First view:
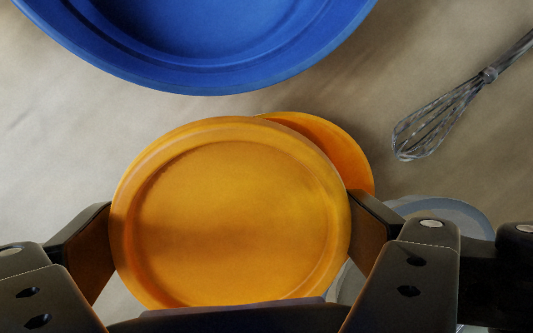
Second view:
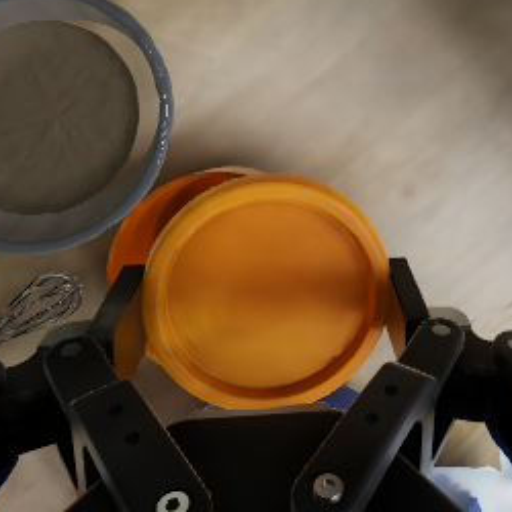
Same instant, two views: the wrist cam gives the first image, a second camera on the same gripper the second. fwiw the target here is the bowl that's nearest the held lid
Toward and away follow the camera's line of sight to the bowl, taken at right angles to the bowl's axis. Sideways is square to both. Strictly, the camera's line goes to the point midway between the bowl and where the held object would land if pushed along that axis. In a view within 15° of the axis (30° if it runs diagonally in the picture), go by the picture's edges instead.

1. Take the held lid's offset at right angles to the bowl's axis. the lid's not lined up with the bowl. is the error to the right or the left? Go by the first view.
to the left

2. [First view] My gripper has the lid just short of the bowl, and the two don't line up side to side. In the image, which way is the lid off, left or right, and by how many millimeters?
Left, 18 mm

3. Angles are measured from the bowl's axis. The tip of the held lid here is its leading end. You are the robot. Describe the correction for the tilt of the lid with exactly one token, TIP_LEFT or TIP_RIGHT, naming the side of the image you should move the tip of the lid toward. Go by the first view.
TIP_LEFT
